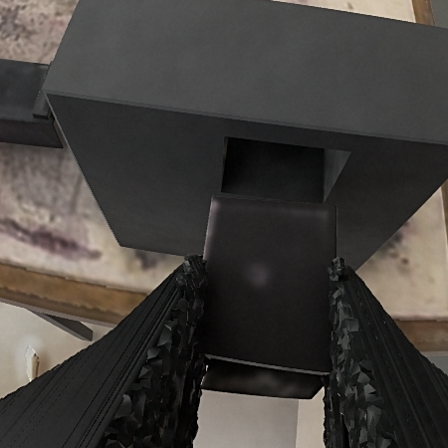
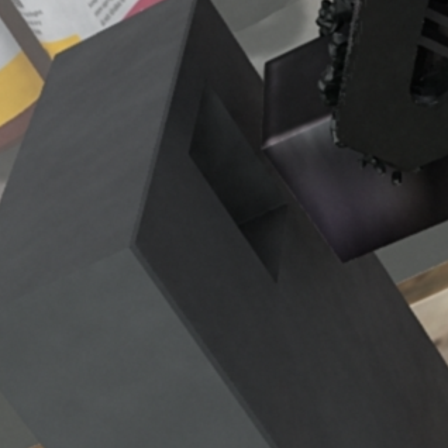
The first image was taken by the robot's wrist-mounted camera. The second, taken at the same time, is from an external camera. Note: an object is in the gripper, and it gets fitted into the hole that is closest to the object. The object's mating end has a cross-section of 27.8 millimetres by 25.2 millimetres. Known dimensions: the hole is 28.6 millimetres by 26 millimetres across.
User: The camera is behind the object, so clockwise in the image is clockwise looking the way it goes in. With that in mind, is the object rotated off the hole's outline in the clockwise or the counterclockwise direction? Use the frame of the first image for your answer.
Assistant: It's rotated off in the counterclockwise direction.
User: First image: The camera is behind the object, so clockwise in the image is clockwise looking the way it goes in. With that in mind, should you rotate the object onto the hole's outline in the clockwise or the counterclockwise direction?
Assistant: Rotate it in the clockwise direction.
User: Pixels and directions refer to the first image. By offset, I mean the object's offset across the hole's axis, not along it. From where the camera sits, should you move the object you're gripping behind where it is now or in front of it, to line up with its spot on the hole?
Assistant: In front
